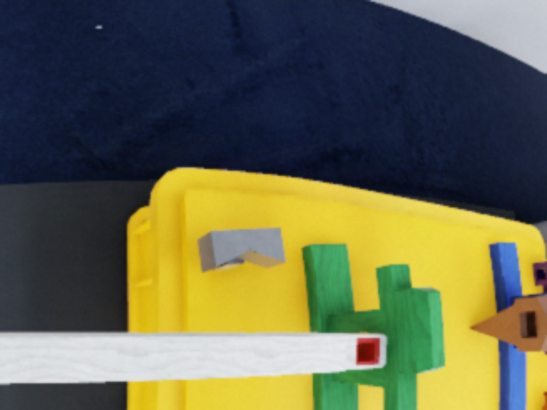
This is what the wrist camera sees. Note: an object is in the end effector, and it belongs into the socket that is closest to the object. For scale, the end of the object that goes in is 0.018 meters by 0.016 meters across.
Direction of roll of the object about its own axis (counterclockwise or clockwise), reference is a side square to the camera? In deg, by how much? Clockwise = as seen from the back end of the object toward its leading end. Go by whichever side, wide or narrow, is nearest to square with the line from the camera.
Clockwise, 5°
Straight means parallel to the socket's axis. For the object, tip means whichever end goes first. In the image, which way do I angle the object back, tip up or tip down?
Tip up
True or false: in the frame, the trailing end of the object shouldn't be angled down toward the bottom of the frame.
False
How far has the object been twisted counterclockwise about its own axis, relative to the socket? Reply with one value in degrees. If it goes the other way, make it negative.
-4
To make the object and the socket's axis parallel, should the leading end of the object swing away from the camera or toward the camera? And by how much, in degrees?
Toward, 10°
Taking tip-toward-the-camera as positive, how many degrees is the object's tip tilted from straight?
-10 degrees
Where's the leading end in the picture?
(378, 349)
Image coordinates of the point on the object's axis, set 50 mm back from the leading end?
(316, 351)
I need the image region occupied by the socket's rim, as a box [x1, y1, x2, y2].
[519, 311, 537, 338]
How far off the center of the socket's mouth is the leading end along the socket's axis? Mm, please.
Hard to tell at this size: probably 145 to 189 mm. A closer look would help.
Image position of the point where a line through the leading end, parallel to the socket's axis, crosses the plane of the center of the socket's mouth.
(530, 324)
